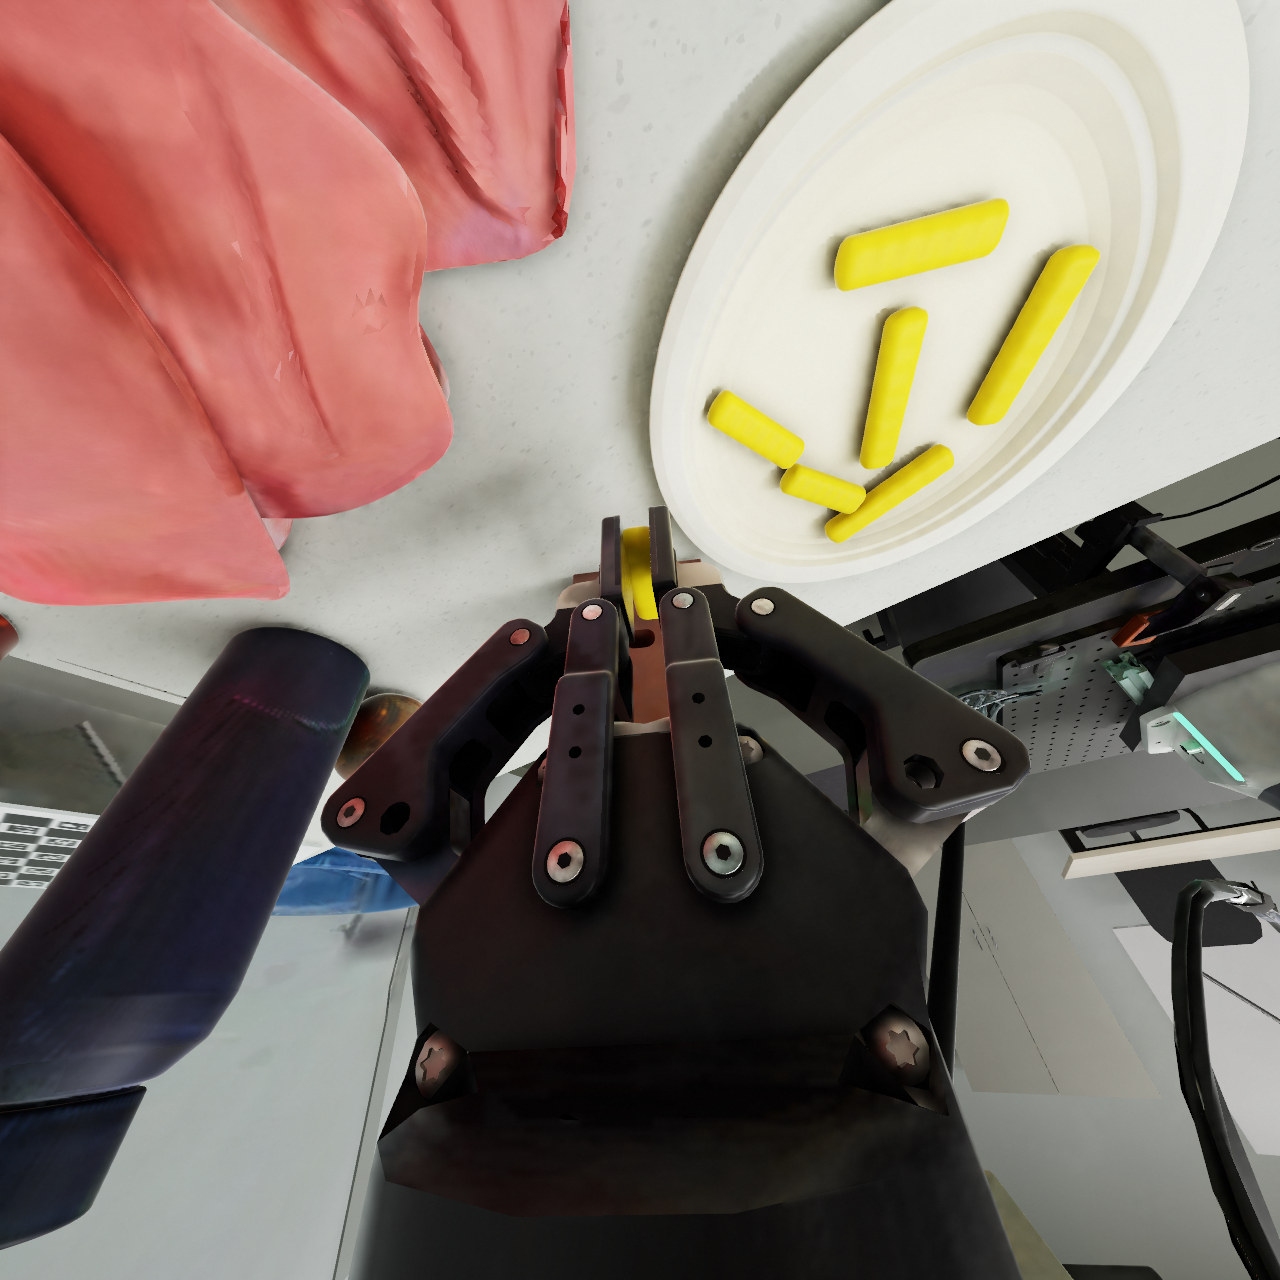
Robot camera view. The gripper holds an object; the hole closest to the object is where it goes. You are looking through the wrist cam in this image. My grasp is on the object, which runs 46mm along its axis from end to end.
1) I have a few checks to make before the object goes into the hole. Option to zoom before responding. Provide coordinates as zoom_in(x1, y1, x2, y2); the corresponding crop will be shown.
zoom_in(550, 490, 740, 680)
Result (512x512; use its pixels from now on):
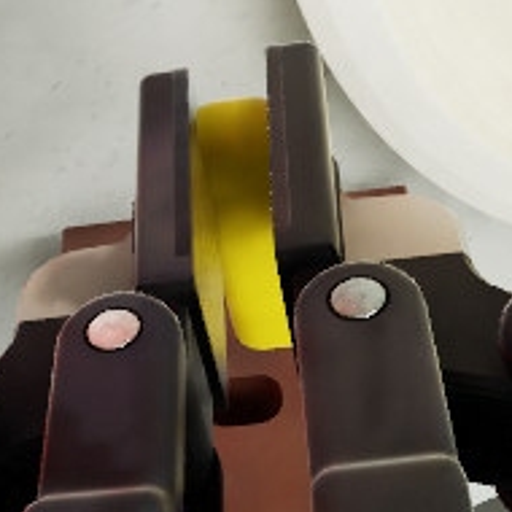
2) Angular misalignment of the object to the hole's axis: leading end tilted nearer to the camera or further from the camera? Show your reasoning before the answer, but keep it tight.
Leading end at (276, 330)
30 mm back along its center line: (249, 203)
If it were straight, that would be at (248, 178)
The difference has a component of 22.1 px nearer to the camera
At about 4.98 px/mm, that's 22.1 / 4.98 = 4.4 mm
Its rear end leans asin(4.4 / 30) = 8° that way, so its leading end points further from the camera
So: further
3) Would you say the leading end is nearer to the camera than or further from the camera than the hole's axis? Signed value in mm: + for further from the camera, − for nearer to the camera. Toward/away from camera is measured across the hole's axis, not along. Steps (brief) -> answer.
Leading end at (276, 330), hole at (242, 400)
Gap along the axis ≈ 17.4 mm
Pushed straight in, it lands at (289, 400)
Its miss has a component of 9.7 px nearer to the camera
Scale that way ≈ 4.66 px/mm
Offset = 9.7 / 4.66 = 2.1 mm
So: -2.1
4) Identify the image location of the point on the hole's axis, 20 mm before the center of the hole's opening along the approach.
(223, 319)
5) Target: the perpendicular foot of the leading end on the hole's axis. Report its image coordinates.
(226, 330)
